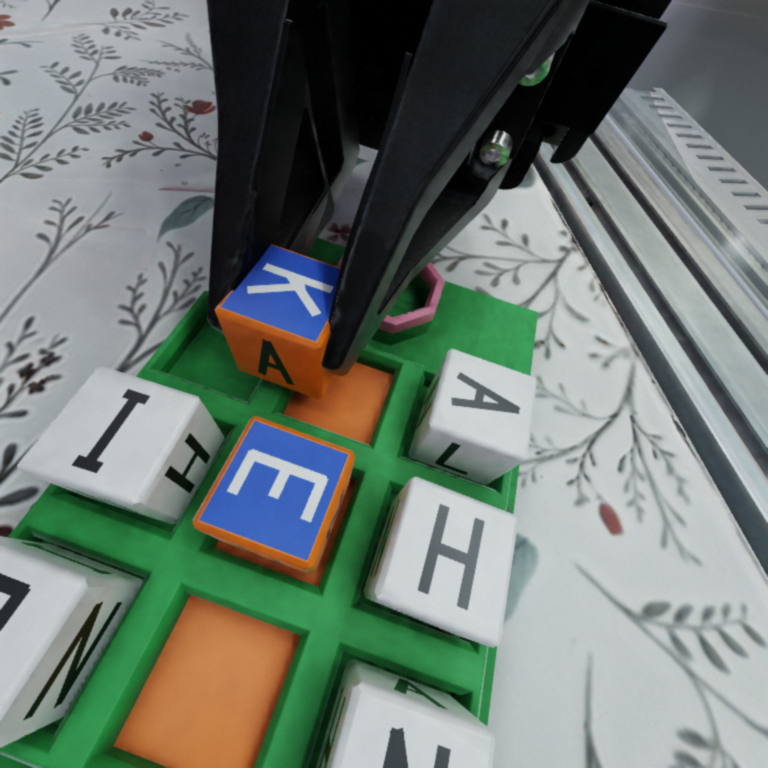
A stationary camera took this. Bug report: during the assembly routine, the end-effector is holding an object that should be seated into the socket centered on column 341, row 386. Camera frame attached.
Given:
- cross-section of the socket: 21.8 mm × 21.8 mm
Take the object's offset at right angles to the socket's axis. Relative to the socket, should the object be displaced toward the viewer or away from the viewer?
Toward the viewer

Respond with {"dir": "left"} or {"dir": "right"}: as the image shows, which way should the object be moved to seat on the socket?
{"dir": "right"}
